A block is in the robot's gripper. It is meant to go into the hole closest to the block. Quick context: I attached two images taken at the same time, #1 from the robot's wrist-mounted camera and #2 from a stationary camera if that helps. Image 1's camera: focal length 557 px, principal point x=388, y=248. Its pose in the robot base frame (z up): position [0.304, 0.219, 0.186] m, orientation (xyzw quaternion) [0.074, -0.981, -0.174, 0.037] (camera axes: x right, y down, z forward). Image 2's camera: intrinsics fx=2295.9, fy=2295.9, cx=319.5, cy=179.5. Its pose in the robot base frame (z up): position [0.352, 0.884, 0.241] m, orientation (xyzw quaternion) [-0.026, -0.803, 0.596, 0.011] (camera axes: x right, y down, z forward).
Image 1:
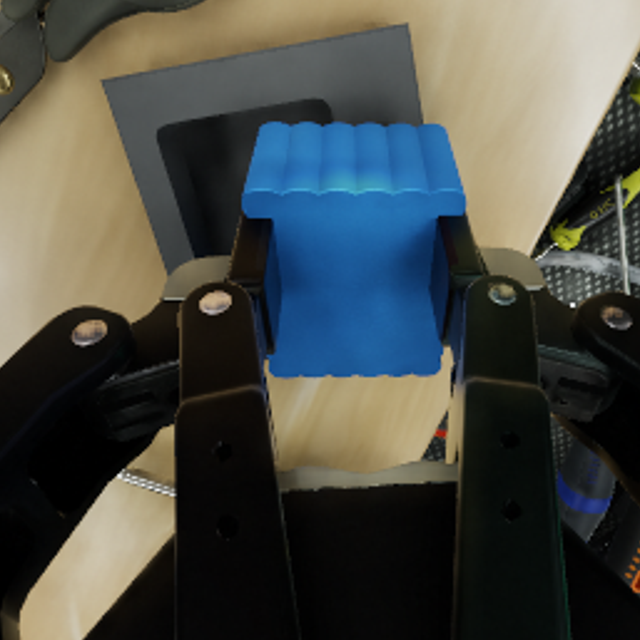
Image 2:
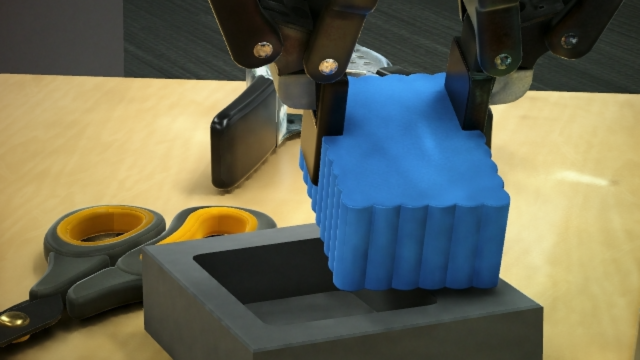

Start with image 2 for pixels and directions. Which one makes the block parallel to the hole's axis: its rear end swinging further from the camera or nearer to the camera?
further
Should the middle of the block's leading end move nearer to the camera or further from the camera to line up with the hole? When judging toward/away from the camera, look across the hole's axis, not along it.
nearer
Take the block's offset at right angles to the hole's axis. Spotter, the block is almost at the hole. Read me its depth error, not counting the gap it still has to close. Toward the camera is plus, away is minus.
-9 mm
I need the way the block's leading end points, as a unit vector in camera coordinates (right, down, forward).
[-0.09, 0.80, 0.60]
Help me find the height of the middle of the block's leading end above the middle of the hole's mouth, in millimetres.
13 mm
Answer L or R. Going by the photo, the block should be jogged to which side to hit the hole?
L
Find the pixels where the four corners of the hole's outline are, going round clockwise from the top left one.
x=188, y=255, x=347, y=233, x=442, y=302, x=270, y=329
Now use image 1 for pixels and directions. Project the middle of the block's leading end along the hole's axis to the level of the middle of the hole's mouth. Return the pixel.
x=355, y=210
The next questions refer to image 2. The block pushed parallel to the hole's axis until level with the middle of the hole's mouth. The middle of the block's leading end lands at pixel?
x=395, y=267
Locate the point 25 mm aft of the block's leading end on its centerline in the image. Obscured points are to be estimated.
x=405, y=151
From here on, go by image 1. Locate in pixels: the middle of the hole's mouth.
x=270, y=223
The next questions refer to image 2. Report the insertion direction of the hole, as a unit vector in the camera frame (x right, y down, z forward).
[0.01, 0.96, 0.29]
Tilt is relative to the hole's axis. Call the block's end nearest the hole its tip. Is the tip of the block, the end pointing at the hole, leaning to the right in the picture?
No
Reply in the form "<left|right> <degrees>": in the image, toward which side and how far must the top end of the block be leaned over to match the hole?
left 6
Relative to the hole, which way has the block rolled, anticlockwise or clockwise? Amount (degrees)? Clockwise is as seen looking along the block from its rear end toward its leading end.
clockwise, 11 degrees
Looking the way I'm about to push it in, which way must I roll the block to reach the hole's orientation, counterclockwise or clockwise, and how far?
Counterclockwise, 11°.
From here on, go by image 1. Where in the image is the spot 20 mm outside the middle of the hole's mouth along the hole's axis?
x=258, y=246
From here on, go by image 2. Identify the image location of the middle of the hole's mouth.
x=311, y=278
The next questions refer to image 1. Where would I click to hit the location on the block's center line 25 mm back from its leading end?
x=358, y=288
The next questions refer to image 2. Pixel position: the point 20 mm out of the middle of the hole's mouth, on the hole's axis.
x=310, y=210
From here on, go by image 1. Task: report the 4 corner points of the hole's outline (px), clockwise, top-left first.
x=152, y=126, x=329, y=94, x=373, y=307, x=219, y=334
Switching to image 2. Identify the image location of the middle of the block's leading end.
x=395, y=222
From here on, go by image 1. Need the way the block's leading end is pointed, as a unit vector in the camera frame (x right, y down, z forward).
[-0.07, -0.66, 0.75]
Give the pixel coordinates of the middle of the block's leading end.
x=355, y=224
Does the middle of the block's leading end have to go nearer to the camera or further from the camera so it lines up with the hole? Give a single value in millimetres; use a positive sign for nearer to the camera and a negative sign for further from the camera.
-11
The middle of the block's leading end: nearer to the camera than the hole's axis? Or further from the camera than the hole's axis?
nearer
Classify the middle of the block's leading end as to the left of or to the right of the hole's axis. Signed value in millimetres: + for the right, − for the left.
23
